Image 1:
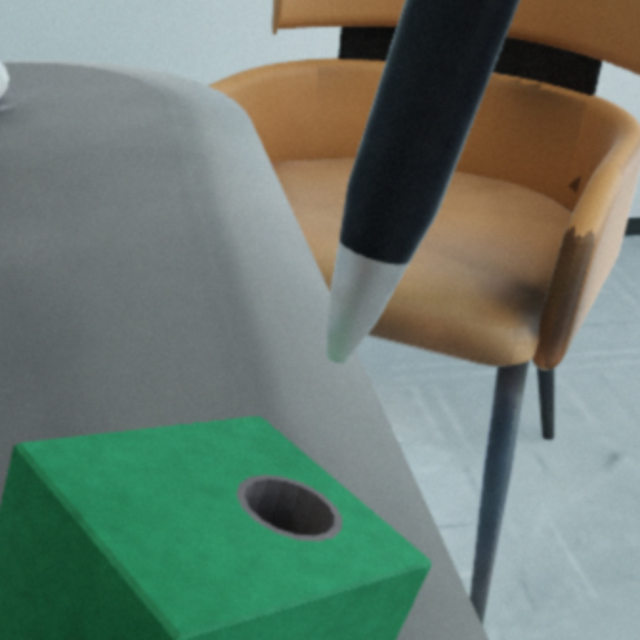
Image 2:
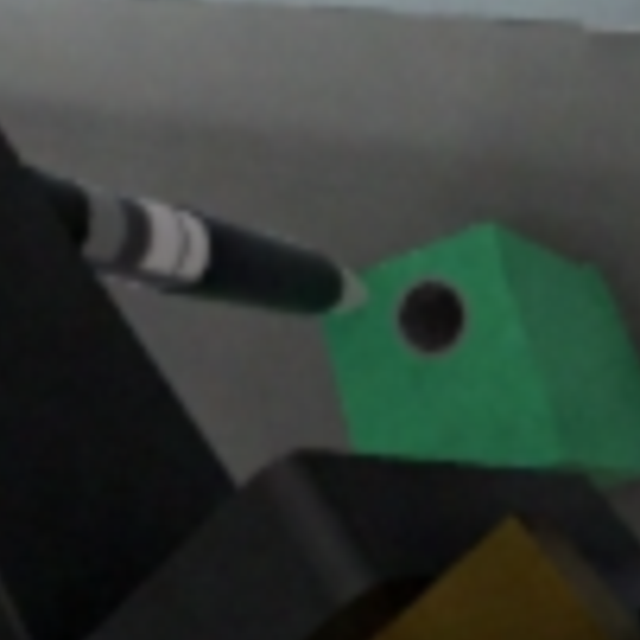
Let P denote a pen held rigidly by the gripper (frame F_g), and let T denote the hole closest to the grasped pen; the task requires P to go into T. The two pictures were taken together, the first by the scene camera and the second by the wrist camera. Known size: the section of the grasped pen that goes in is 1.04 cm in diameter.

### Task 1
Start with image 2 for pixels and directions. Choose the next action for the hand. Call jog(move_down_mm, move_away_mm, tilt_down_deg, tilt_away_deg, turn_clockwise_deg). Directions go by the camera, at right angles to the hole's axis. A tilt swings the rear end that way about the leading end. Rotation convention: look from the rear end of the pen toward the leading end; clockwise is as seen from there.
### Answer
jog(-0.1, -3.3, -2, 1, 0)
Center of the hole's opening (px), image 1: (289, 506)
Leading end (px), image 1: (336, 358)
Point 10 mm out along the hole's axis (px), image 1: (315, 438)
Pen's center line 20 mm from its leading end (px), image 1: (392, 198)
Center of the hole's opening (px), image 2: (431, 316)
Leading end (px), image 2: (362, 295)
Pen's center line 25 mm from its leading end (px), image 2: (283, 276)
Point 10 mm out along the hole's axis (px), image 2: (405, 308)
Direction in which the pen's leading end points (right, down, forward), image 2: [0.56, 0.25, 0.79]
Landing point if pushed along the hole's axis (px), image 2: (413, 312)
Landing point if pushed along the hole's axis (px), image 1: (286, 491)
